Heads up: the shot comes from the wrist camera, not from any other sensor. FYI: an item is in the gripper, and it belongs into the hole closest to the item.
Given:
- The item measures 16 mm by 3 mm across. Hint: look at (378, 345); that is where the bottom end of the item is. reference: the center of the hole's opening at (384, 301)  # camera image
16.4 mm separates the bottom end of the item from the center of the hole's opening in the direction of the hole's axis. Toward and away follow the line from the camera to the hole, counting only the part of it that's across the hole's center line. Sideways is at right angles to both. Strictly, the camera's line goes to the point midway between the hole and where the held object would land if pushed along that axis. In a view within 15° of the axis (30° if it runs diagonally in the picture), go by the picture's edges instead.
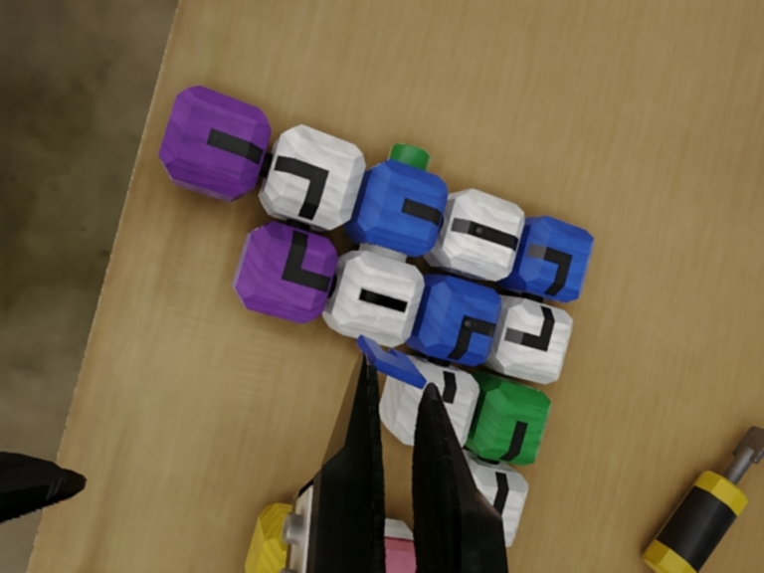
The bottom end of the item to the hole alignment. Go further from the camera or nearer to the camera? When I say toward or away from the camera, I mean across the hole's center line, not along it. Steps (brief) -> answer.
Leading end at (378, 345), hole at (384, 301)
Gap along the axis ≈ 16.4 mm
Pushed straight in, it lands at (363, 337)
Its miss has a component of 6.0 px nearer to the camera
Scale that way ≈ 2.89 px/mm
Offset = 6.0 / 2.89 = 2.1 mm
So: further
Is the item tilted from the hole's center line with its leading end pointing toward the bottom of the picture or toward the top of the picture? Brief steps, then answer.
Leading end at (378, 345)
20 mm back along its center line: (397, 371)
If it were straight, that would be at (402, 357)
The difference has a component of 14.8 px toward the bottom of the picture
At about 3.8 px/mm, that's 14.8 / 3.8 = 3.9 mm
Its tail end leans asin(3.9 / 20) = 11° that way, so its leading end points toward the top of the picture
So: up
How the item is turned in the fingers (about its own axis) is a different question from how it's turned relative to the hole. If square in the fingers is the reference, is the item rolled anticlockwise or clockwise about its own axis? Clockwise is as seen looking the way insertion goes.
clockwise
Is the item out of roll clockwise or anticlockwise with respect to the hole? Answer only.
clockwise
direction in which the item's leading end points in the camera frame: [-0.26, -0.25, 0.93]
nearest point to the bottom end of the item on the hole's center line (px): (401, 305)
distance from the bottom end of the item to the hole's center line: 13.7 mm
